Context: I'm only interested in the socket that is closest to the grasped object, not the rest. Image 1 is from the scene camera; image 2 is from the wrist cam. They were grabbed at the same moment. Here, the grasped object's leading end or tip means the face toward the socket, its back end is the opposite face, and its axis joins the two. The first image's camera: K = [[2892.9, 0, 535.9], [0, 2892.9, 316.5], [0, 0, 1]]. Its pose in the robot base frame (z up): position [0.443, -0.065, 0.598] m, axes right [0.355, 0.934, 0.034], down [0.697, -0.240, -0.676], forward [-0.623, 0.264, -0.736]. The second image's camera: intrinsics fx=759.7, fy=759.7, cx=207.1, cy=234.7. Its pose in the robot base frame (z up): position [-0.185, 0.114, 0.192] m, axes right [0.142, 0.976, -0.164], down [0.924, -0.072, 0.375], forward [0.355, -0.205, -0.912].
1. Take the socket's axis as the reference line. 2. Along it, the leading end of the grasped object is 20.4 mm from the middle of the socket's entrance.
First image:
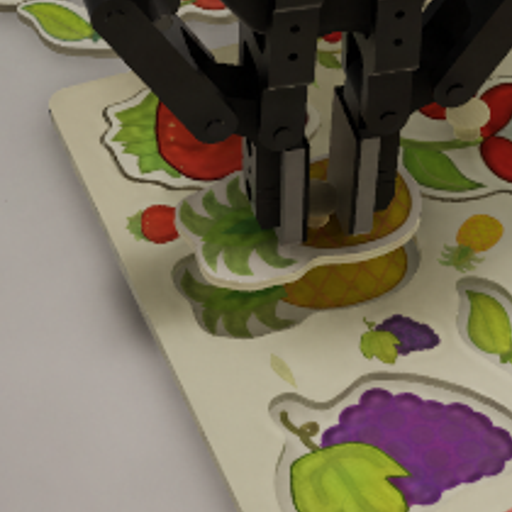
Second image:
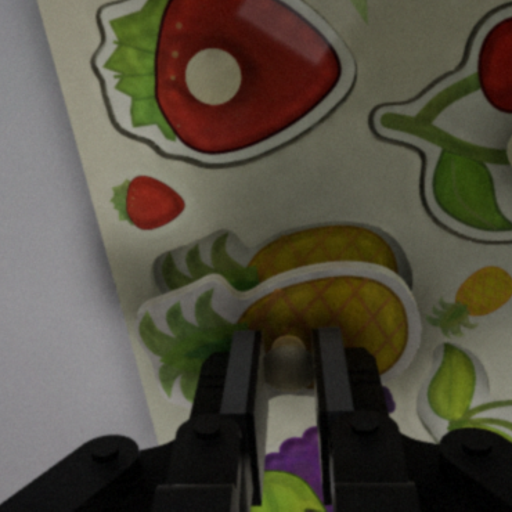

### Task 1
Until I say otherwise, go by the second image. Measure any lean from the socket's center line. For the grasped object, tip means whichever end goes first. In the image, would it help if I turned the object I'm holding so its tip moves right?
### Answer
Yes
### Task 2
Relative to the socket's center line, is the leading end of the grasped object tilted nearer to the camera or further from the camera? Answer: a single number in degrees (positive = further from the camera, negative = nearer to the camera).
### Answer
-5
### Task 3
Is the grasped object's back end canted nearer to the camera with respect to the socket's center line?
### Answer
no
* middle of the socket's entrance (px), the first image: [301, 270]
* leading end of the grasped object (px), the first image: [302, 219]
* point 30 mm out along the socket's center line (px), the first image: [298, 195]
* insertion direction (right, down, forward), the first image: [-0.03, 0.68, 0.74]
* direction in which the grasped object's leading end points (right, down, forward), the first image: [-0.13, 0.62, 0.78]
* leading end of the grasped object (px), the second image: [277, 331]
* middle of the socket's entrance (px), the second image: [280, 294]
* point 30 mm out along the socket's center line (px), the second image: [271, 352]
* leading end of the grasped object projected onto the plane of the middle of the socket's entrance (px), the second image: [283, 294]
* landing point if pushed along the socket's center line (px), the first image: [304, 270]
